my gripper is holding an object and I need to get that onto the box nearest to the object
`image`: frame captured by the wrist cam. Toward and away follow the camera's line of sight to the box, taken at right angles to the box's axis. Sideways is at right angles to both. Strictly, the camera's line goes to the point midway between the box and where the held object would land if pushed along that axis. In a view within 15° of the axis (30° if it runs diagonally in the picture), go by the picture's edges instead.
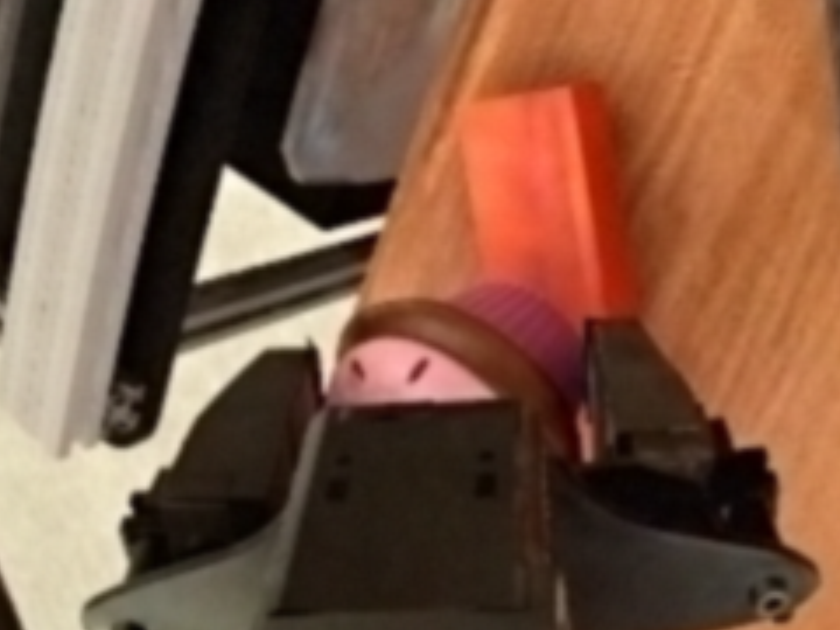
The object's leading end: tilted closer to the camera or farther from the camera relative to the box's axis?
closer
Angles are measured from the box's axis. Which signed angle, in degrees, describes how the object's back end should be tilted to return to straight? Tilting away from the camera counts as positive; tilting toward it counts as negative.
-13°
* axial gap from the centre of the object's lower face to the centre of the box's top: 10.7 mm
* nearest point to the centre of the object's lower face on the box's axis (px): (520, 331)
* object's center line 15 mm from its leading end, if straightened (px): (483, 364)
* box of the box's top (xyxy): [452, 84, 639, 528]
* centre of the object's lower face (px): (523, 343)
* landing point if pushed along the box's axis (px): (549, 330)
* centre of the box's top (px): (546, 318)
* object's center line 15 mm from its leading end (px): (483, 388)
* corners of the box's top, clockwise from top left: (452, 105), (570, 84), (639, 528), (522, 522)
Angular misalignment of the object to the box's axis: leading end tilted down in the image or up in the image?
up
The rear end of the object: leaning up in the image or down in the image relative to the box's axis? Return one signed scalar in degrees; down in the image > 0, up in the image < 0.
16
